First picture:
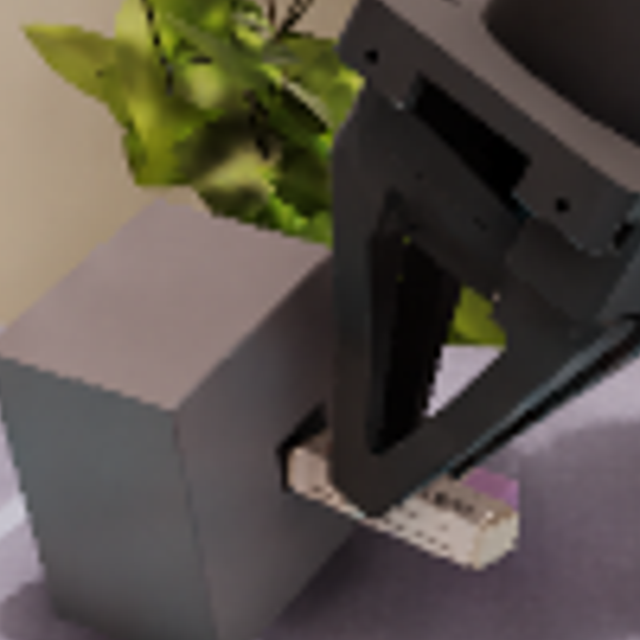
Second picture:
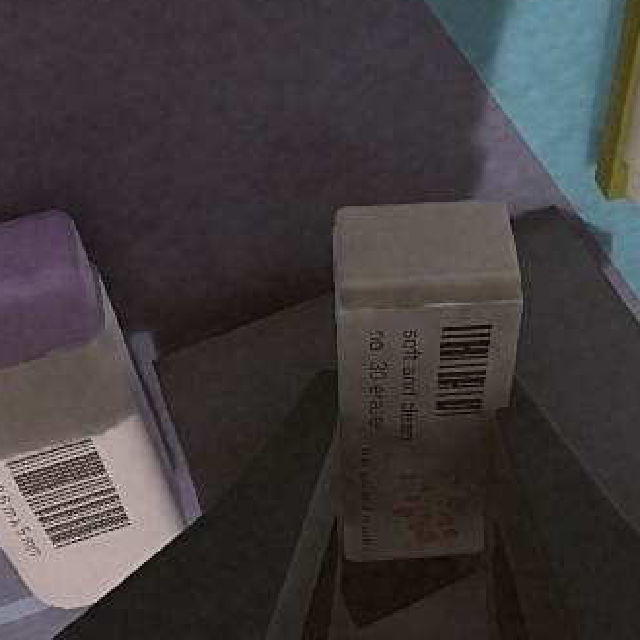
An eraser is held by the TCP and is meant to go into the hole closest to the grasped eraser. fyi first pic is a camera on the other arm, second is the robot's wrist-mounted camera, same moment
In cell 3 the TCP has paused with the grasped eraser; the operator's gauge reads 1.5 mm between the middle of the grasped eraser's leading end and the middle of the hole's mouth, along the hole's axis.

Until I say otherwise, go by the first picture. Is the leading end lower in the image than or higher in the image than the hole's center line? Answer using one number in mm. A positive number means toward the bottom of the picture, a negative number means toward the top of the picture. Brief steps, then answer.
Leading end at (307, 456), hole at (303, 447)
Gap along the axis ≈ 1.5 mm
Pushed straight in, it lands at (301, 454)
Its miss has a component of 6.9 px toward the bottom of the picture
Scale that way ≈ 4.5 px/mm
Offset = 6.9 / 4.5 = 1.5 mm
So: 1.5

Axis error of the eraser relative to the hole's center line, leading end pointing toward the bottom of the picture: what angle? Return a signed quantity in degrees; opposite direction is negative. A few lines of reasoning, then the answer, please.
Leading end at (307, 456)
50 mm back along its center line: (497, 539)
If it were straight, that would be at (502, 518)
The difference has a component of 21.5 px toward the bottom of the picture
At about 4.65 px/mm, that's 21.5 / 4.65 = 4.6 mm
Its back end leans asin(4.6 / 50) = 5° that way, so its leading end points toward the top of the picture
So: -5

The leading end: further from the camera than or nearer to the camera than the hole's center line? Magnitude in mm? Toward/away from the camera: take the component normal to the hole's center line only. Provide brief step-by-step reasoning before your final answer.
The first picture: leading end at (307, 456), hole at (303, 447)
The second picture: leading end at (411, 521), hole at (409, 539)
Let g be the gap along the axis, d the offset away from the first picture's camera, and s the offset downward in the first picture
s ≈ 1.5 mm
In the first picture it looks 1.4 mm out along the axis: 0.88 g + 0.48 d = 1.4
In the second picture it looks 0.2 mm across the axis (right is positive): -0.96 d + 0.28 s = 0.2
Solving: g = 1.5 mm, d = 0.2 mm
So: Further, 0.2 mm

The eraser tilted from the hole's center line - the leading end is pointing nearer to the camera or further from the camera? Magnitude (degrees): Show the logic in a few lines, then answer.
If it were straight, the eraser would be seen about 62° from end-on
It's seen about 63° from end-on
Its back end leans 63 - 62 = 1° further from the camera, so its leading end points nearer to the camera
So: Nearer, 1 degree

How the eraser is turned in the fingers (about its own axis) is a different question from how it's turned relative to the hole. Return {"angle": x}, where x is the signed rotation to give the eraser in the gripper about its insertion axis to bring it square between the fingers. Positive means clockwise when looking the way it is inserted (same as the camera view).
{"angle": 6}

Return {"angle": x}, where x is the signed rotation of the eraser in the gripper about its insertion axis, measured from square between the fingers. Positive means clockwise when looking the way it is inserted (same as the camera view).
{"angle": -6}

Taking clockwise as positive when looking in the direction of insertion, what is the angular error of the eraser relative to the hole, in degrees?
20°

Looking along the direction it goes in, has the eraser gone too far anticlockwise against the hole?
No

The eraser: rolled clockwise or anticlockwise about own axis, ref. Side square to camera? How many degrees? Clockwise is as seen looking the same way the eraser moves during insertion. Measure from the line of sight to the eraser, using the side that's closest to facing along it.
Hard to tell from this view: probably between 2 degrees clockwise and 39 degrees anticlockwise. A closer look or another angle would help.
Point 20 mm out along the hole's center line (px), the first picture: (379, 471)
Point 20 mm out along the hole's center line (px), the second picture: (411, 467)
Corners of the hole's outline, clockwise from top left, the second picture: (312, 522), (457, 456), (508, 556), (356, 631)
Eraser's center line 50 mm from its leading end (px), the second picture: (425, 246)
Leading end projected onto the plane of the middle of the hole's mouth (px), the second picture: (411, 526)

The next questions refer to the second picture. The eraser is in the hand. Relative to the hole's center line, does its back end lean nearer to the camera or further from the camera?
Further

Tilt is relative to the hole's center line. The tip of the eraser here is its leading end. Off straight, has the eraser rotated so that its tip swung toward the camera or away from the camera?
Toward the camera
